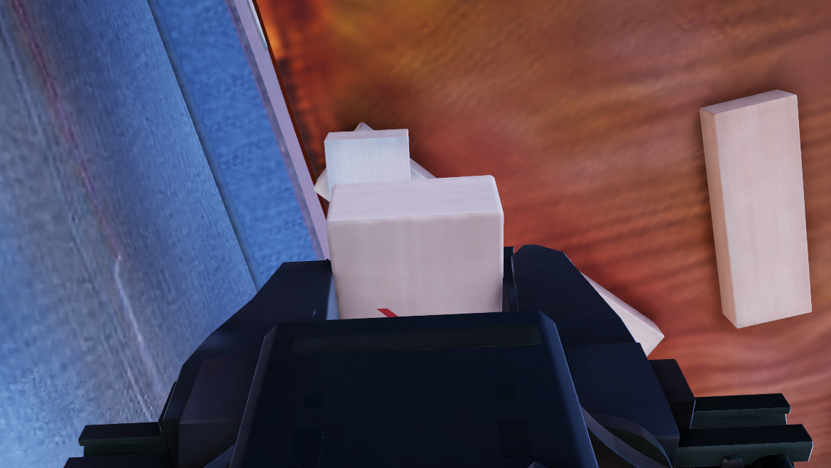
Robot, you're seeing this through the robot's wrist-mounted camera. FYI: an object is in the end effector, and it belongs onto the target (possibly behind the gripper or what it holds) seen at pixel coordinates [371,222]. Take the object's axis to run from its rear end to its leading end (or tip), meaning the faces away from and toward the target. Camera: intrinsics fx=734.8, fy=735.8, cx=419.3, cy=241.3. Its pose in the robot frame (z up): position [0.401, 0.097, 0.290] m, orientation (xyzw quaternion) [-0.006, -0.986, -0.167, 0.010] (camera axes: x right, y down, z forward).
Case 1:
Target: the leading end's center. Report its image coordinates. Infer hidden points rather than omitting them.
(421, 314)

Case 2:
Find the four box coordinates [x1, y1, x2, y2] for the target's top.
[322, 135, 416, 302]

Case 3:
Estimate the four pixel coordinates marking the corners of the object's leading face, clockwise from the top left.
(331, 183), (494, 173), (495, 420), (362, 428)

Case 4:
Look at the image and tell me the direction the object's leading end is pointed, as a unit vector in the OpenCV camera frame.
[-0.02, -0.51, 0.86]

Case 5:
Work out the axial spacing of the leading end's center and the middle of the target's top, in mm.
118 mm

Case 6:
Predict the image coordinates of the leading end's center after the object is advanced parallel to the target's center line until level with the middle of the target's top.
(413, 173)

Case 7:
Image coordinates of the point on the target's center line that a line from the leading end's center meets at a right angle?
(349, 393)

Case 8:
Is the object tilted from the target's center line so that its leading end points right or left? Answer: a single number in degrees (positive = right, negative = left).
-1

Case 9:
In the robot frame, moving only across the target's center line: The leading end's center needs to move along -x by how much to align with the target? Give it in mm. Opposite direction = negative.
-15

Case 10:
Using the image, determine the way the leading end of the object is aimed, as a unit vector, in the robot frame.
[0.00, -0.20, -0.98]

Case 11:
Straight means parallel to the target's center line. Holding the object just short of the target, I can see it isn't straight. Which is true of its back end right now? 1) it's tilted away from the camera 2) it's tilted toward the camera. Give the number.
1

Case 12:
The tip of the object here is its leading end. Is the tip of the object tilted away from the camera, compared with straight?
No

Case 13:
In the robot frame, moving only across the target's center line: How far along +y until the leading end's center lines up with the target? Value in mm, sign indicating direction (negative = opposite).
+18

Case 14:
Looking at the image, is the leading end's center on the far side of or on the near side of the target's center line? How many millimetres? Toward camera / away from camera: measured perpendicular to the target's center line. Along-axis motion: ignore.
Near side, 19 mm

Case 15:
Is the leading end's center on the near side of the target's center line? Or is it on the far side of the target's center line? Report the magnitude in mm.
Near side, 19 mm

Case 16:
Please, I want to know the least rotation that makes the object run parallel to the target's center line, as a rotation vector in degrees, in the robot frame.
[11, 0, 0]

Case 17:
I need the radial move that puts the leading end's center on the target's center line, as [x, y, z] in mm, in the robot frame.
[15.3, 17.9, 0.0]

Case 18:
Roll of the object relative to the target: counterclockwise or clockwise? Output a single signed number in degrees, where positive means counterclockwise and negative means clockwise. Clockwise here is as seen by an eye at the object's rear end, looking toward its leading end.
+1

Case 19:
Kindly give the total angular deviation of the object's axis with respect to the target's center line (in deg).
11°
